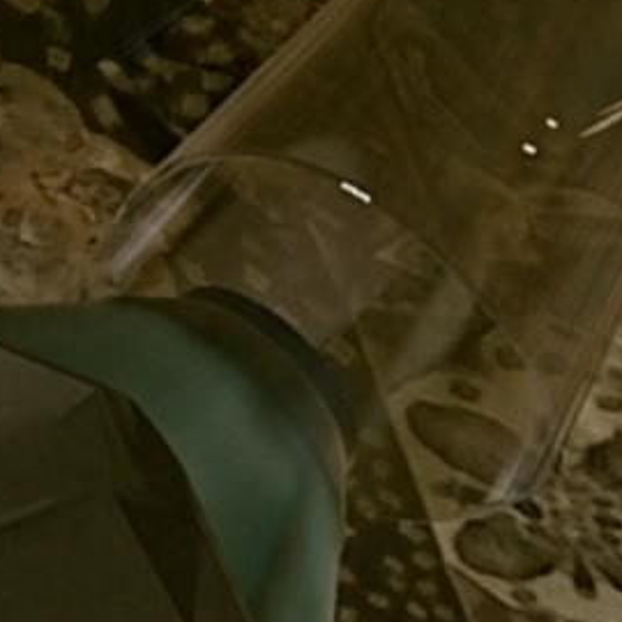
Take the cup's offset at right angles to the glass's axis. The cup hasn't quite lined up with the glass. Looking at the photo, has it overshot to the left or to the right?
It has overshot to the left.
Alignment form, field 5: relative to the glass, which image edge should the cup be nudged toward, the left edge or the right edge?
Right edge
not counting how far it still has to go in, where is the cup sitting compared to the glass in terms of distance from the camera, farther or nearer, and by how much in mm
farther, 1.5 mm
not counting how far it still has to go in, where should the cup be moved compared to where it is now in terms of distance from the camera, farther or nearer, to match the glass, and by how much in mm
nearer, 1.5 mm
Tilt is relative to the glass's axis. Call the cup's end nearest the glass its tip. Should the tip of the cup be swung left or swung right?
It should be swung left.
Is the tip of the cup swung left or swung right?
It's swung right.
